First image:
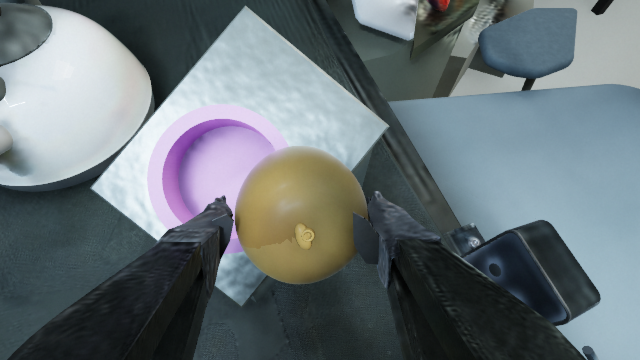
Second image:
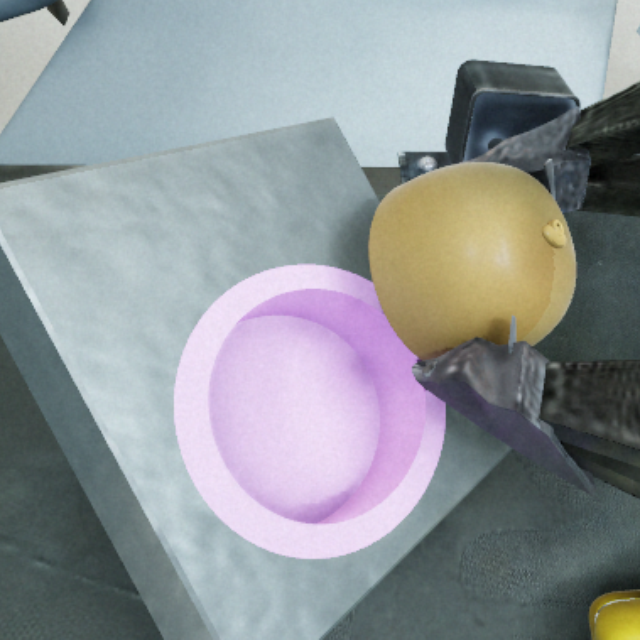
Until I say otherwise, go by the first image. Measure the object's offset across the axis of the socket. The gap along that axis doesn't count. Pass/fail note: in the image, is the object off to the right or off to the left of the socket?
Off to the right
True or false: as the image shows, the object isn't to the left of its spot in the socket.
True
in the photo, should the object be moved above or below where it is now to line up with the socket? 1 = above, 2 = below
1
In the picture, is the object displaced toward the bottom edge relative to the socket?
Yes
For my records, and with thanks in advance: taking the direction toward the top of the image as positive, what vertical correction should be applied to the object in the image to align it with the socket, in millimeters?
+10.6 mm
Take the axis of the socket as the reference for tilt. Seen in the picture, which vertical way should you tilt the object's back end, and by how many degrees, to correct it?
Up, 12°
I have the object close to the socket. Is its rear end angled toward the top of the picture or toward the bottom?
Bottom
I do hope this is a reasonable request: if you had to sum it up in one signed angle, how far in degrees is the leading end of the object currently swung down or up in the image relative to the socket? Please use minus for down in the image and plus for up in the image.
+12°
